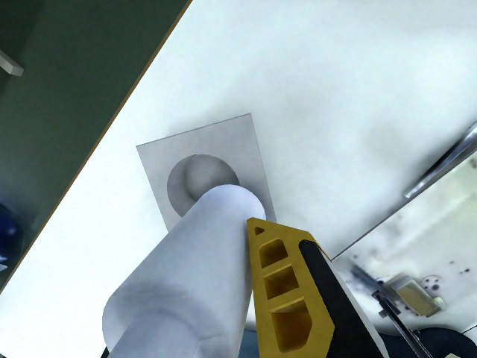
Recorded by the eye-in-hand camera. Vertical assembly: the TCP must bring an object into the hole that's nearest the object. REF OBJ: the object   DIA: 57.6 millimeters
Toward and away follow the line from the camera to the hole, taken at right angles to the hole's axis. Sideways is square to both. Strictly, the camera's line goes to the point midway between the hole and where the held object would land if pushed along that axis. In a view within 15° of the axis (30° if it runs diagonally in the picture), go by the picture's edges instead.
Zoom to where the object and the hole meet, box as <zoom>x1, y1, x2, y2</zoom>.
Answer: <zoom>100, 68, 390, 358</zoom>
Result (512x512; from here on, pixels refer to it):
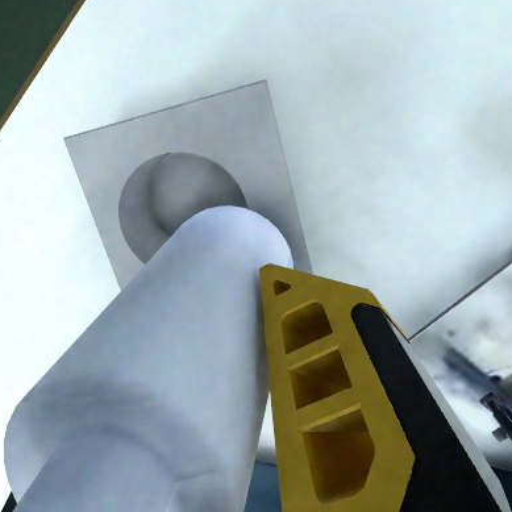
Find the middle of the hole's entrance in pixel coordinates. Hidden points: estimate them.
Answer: [182, 218]
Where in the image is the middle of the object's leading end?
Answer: [229, 267]
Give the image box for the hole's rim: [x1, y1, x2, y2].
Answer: [118, 152, 248, 279]
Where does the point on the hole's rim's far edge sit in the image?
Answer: [156, 271]
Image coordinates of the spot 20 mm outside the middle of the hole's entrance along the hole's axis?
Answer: [169, 233]
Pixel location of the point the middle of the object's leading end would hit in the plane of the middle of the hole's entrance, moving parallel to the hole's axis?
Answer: [231, 262]
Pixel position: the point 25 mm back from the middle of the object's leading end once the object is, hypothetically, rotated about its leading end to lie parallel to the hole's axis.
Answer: [221, 297]
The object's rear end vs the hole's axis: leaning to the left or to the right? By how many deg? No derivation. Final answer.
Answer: 5 degrees left
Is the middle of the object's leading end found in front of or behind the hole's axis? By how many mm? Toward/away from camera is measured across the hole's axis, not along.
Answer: 8 mm behind
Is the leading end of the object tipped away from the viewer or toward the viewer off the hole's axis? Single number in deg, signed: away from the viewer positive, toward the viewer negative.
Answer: +1
